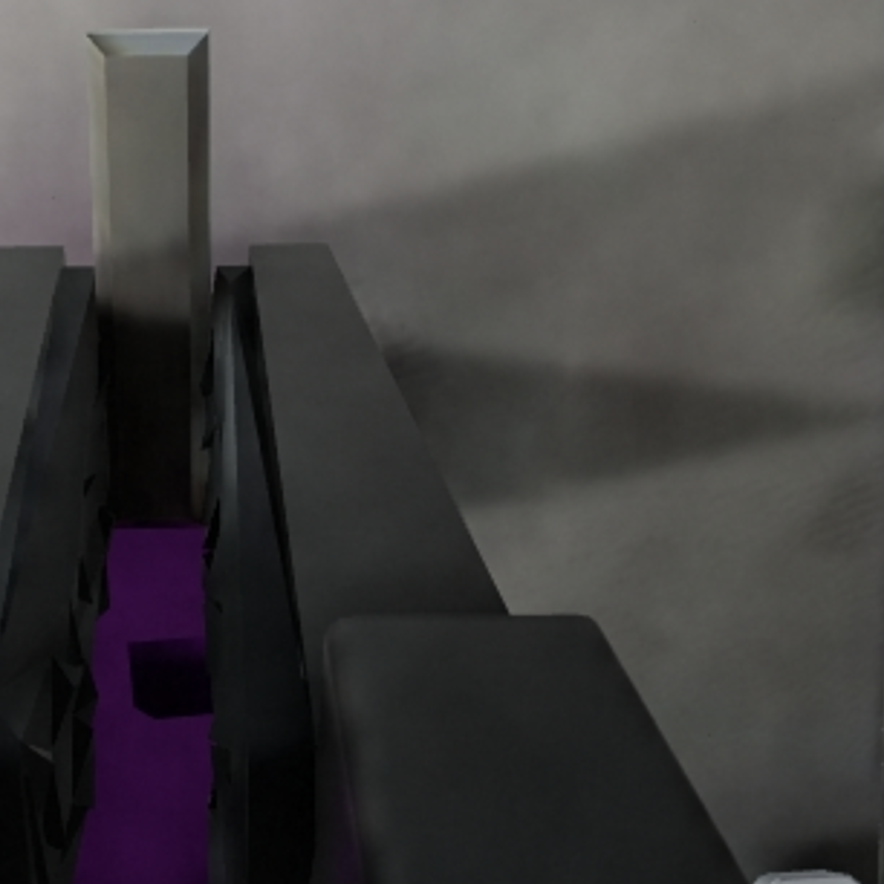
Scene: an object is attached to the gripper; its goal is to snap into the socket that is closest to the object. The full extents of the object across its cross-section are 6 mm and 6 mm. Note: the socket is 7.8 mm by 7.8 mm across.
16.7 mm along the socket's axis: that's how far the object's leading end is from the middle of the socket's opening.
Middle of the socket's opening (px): [188, 675]
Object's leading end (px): [159, 514]
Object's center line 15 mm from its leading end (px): [154, 259]
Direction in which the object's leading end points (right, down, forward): [0.01, 0.93, 0.35]
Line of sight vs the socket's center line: 48°
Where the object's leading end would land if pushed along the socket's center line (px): [168, 725]
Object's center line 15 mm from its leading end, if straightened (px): [150, 275]

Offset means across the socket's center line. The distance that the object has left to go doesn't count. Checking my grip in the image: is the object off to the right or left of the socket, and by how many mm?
Left, 1.4 mm

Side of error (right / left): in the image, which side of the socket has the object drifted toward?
Left

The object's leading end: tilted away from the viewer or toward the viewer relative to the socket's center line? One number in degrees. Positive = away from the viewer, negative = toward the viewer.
-10

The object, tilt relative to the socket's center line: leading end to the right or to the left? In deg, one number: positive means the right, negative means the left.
-1

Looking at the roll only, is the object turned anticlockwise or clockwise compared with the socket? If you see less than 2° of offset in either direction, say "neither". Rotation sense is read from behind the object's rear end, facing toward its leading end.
Clockwise

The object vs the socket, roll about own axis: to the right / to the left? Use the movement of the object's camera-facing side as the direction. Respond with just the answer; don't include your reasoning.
Left

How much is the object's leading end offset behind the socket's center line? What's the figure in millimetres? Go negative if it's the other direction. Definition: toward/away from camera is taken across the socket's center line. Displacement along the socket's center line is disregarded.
-4.7

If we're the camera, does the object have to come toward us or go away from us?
away from us
